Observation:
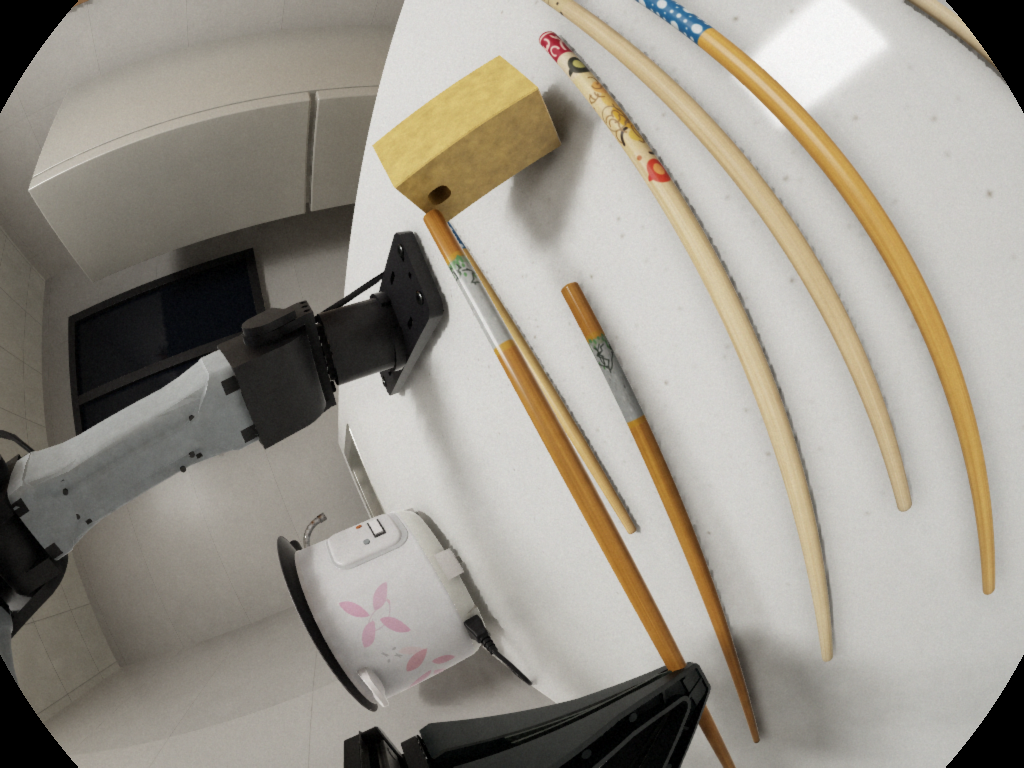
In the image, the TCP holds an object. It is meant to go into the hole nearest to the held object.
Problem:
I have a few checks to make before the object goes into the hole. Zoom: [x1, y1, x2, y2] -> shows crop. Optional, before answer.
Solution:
[380, 170, 500, 290]
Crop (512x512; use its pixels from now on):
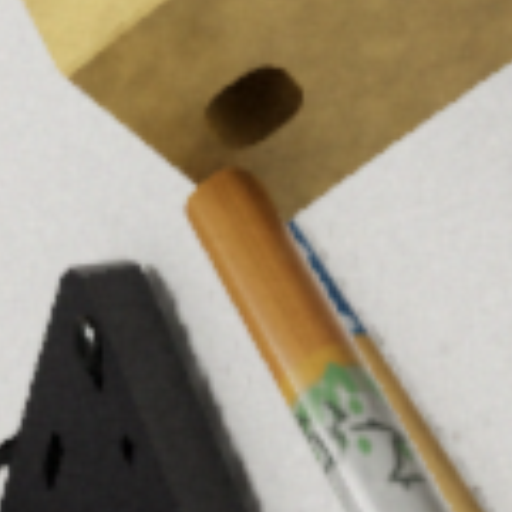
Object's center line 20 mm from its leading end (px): x=317, y=366
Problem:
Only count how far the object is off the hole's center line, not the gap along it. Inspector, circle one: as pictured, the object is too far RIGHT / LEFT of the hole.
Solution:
Left
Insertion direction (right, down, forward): [-0.47, -0.85, 0.24]
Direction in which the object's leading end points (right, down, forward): [-0.46, -0.86, 0.22]
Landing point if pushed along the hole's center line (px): x=211, y=177
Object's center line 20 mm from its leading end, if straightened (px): x=318, y=364
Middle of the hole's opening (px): x=253, y=107
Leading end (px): x=221, y=194
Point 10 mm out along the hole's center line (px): x=301, y=186
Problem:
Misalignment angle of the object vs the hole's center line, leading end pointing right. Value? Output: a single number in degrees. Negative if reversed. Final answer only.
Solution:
0.4
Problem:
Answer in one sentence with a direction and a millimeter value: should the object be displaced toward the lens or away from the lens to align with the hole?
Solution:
It should be displaced 5.0 mm toward the lens.
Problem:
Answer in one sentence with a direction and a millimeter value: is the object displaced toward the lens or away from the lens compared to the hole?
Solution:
It is displaced 5.0 mm away from the lens.
